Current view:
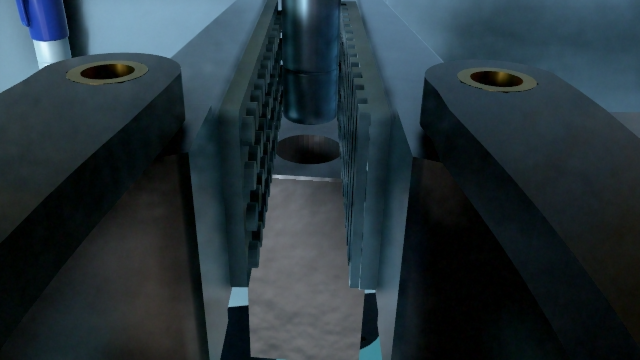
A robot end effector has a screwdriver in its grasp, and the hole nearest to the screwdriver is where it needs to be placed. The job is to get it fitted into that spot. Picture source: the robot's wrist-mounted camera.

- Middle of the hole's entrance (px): [308, 148]
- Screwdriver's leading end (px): [310, 114]
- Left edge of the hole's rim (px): [274, 147]
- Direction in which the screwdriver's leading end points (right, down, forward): [-0.02, 0.87, 0.49]
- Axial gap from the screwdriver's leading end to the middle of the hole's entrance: 6.0 mm
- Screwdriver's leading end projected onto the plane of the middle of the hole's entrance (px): [309, 141]
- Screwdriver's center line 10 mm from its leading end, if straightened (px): [311, 66]
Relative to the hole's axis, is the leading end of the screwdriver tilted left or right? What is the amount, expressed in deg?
1 deg right
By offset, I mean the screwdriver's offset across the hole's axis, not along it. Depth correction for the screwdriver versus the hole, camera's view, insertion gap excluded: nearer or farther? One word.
nearer
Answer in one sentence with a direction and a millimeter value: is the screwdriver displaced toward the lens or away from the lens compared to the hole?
It is displaced 3.2 mm away from the lens.
